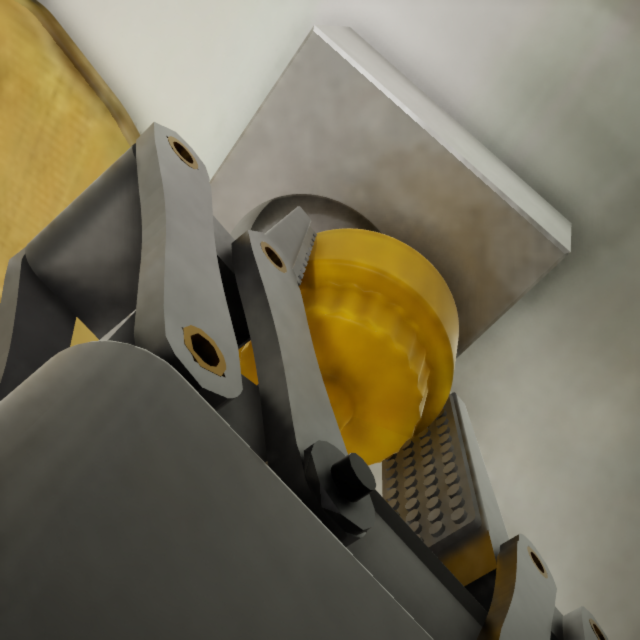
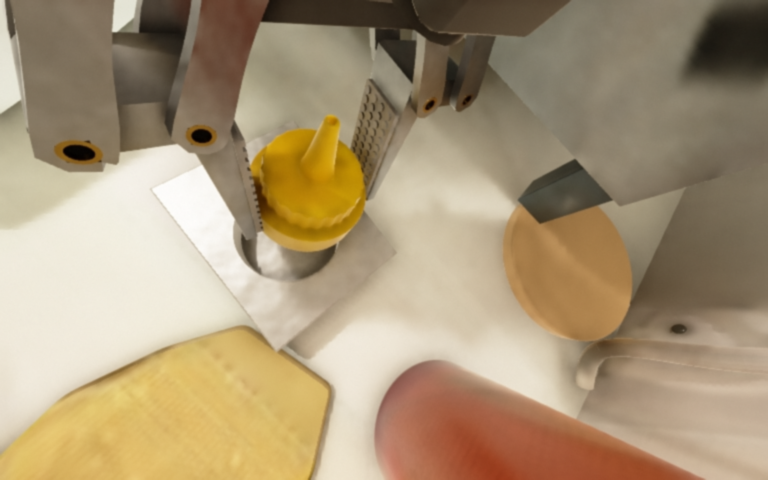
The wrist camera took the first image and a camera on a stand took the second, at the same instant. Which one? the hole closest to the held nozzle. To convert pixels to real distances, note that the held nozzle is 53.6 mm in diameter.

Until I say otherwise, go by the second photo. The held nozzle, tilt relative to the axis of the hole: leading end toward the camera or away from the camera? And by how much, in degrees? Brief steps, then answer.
Leading end at (306, 203)
50 mm back along its center line: (324, 148)
If it were straight, that would be at (304, 153)
The difference has a component of 5.6 px away from the camera
At about 2.58 px/mm, that's 5.6 / 2.58 = 2.2 mm
Its rear end leans asin(2.2 / 50) = 3° that way, so its leading end points toward the camera
Answer: toward, 3°

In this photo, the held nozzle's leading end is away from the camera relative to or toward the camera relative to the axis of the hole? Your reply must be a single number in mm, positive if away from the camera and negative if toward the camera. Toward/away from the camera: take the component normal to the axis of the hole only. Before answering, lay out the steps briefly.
The second photo: leading end at (306, 203), hole at (289, 230)
The first photo: leading end at (355, 323), hole at (308, 292)
Let g be the gap along the axis, d the offset away from the second photo's camera, and s the offset to the right in the second photo
s ≈ 10.6 mm
In the second photo it looks 11.6 mm out along the axis: 0.26 g + 0.96 d - 0.13 s = 11.6
In the first photo it looks -3.2 mm out along the axis: 0.47 g - 0.82 d + 0.33 s = -3.2
Solving: g = 6.3 mm, d = 11.8 mm
Answer: 11.8

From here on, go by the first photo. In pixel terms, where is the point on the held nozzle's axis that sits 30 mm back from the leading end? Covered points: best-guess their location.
(330, 386)

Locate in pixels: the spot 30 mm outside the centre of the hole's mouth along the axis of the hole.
(265, 333)

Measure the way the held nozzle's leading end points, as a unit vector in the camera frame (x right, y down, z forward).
[0.23, -0.47, 0.85]

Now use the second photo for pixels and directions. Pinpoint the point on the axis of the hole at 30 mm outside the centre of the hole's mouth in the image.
(284, 212)

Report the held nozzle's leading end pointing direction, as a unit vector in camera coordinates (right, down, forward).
[-0.40, 0.27, 0.88]

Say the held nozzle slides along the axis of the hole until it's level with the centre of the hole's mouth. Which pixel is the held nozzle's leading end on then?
(306, 207)

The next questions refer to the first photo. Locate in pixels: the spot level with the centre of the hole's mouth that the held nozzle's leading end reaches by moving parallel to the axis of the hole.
(361, 315)
